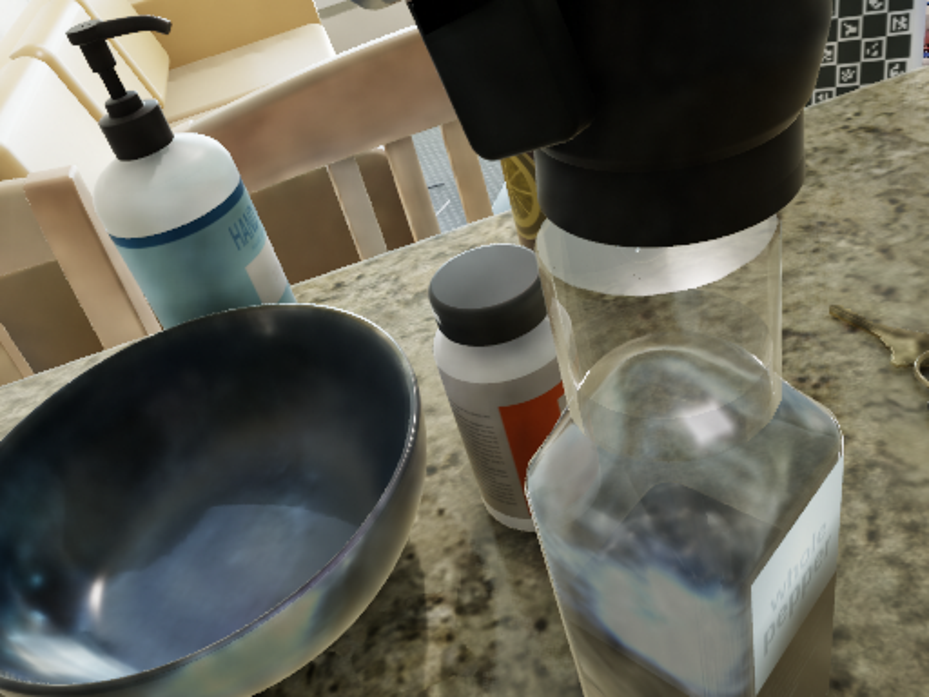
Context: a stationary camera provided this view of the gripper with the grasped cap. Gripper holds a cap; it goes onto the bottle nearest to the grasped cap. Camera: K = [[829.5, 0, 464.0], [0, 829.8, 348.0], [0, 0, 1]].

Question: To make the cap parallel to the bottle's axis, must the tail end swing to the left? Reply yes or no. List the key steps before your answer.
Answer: Lower end at (666, 177)
30 mm back along its center line: (656, 12)
If it were straight, that would be at (649, 14)
The difference has a component of 6.6 px to the right
At about 6.41 px/mm, that's 6.6 / 6.41 = 1.0 mm
Its tail end leans asin(1.0 / 30) = 2° that way, so its lower end points to the left
So: yes

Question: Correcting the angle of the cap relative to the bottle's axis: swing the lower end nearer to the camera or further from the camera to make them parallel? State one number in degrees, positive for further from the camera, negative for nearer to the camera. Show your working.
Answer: If it were straight, the cap would be seen about 61° from end-on
It's seen about 62° from end-on
Its tail end leans 62 - 61 = 1° further from the camera, so its lower end points nearer to the camera
So: 1

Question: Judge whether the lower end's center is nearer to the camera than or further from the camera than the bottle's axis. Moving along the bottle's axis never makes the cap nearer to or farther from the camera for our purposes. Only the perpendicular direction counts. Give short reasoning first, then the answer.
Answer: Lower end at (666, 177), bottle at (652, 224)
Gap along the axis ≈ 4.9 mm
Pushed straight on, it lands at (668, 200)
Its miss has a component of 21.2 px further from the camera
Scale that way ≈ 2.83 px/mm
Offset = 21.2 / 2.83 = 7.5 mm
So: further
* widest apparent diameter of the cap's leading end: 268 px
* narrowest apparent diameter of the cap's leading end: 126 px
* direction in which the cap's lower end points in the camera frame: [0.20, 0.77, 0.61]
